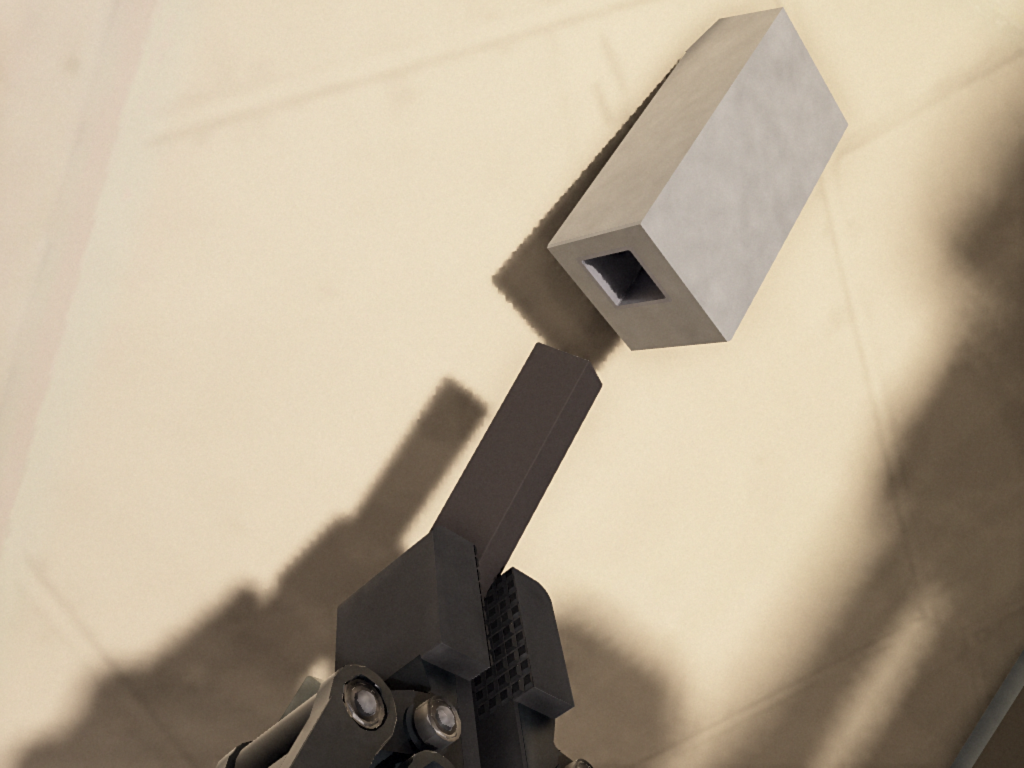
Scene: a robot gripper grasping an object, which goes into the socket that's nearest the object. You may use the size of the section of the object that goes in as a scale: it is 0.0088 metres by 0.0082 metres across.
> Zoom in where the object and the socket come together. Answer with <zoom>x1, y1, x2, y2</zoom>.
<zoom>330, 150, 770, 590</zoom>
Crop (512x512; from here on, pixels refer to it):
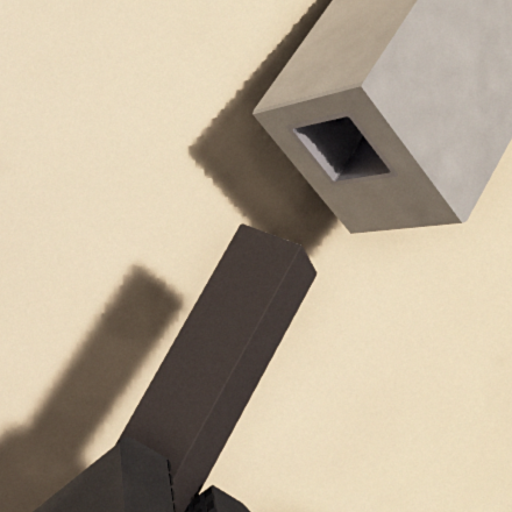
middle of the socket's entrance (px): (340, 150)
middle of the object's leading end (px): (280, 247)
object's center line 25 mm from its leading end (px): (178, 428)
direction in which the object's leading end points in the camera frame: [0.49, -0.84, 0.24]
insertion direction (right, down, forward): [0.51, -0.75, 0.42]
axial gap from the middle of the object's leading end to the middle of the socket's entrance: 16.8 mm
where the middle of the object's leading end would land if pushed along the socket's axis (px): (342, 150)
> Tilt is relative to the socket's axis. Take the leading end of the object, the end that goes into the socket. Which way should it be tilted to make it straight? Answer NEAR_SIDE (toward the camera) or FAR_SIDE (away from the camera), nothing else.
FAR_SIDE
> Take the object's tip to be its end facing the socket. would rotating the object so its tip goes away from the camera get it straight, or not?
yes
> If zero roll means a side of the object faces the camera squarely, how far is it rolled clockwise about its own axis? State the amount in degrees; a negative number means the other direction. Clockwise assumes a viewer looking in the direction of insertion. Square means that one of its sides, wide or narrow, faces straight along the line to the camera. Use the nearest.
-28
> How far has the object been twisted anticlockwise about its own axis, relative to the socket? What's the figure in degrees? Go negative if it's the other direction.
-29
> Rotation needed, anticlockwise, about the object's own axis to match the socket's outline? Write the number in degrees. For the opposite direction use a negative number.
+29
